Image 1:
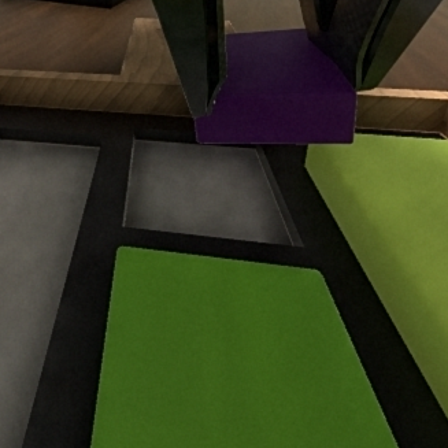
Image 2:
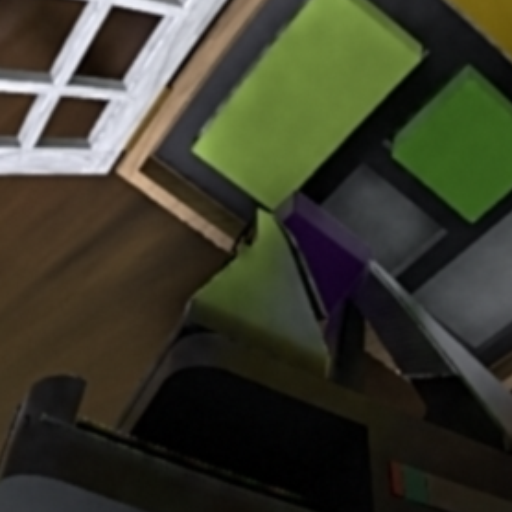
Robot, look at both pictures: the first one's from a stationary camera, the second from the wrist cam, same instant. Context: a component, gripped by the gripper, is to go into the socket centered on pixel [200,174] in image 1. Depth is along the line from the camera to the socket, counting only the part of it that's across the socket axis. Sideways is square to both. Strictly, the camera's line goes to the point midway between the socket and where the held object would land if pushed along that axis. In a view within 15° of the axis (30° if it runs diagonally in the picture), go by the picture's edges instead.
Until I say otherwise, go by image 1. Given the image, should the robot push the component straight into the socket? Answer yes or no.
No. Swing the component's rear end 7° right and 8° to the far side, pivoting on its leading end. Turn it 5° counterclockwise, as seen from its rear end. Shift the component 10.3 mm left and 13.4 mm to the near side. Then slide it straight in.
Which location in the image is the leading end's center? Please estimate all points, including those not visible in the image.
(259, 102)
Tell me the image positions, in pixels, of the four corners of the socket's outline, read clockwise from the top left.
(134, 127), (257, 136), (305, 247), (121, 227)
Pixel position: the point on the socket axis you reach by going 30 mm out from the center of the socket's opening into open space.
(210, 38)
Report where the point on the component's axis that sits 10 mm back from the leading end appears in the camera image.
(257, 62)
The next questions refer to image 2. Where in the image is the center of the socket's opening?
(369, 232)
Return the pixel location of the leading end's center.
(299, 252)
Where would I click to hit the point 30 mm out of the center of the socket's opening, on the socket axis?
(355, 301)
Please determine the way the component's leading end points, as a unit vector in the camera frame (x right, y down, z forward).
[-0.02, -0.64, 0.77]
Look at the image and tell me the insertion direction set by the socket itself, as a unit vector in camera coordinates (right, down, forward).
[0.16, -0.62, 0.77]
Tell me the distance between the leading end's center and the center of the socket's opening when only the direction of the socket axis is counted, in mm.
11.7 mm
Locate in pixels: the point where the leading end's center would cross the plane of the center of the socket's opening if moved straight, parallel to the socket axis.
(307, 228)
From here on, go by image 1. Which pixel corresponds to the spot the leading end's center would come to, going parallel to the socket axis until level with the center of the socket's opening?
(253, 146)
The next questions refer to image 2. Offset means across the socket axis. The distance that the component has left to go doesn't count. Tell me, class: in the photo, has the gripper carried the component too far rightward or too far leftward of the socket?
It has carried it too far leftward.
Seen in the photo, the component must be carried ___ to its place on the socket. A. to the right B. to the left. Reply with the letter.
A
